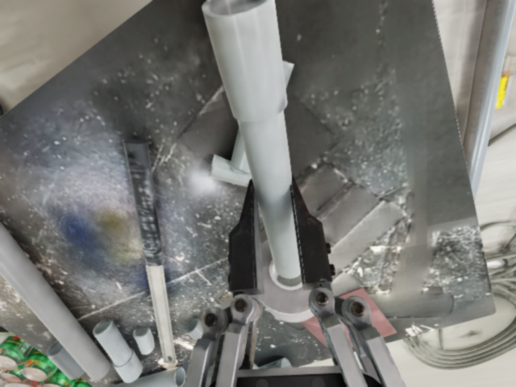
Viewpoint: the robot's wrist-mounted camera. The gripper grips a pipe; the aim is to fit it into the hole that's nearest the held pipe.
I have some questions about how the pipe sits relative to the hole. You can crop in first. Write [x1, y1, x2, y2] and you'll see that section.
[230, 180, 360, 310]
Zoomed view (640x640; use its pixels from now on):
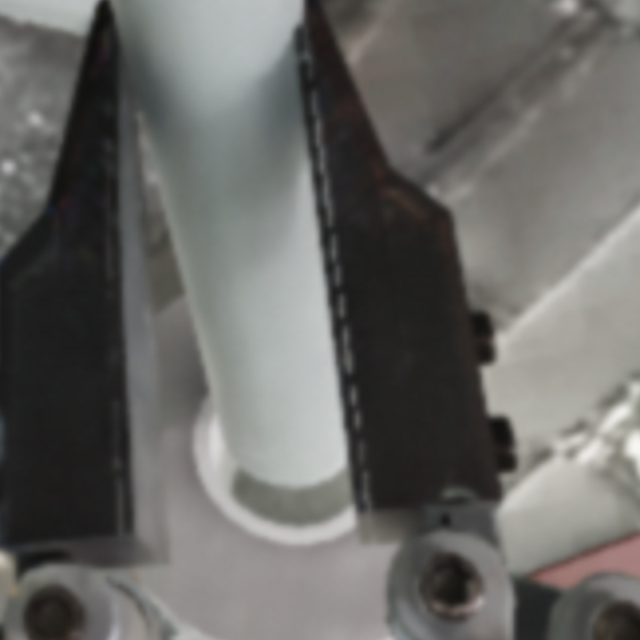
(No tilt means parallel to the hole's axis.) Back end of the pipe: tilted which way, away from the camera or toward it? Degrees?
Away from the camera, 15°
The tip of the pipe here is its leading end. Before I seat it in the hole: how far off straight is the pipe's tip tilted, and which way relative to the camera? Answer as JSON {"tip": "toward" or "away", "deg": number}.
{"tip": "toward", "deg": 15}
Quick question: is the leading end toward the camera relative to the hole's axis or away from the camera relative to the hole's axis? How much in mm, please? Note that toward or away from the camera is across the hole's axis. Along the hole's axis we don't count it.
Toward, 1 mm
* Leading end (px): [288, 429]
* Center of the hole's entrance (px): [291, 444]
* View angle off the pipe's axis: 31 degrees
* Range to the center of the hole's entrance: 22.0 cm
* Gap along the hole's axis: 12 mm
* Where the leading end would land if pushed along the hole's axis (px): [292, 449]
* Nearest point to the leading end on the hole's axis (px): [287, 423]
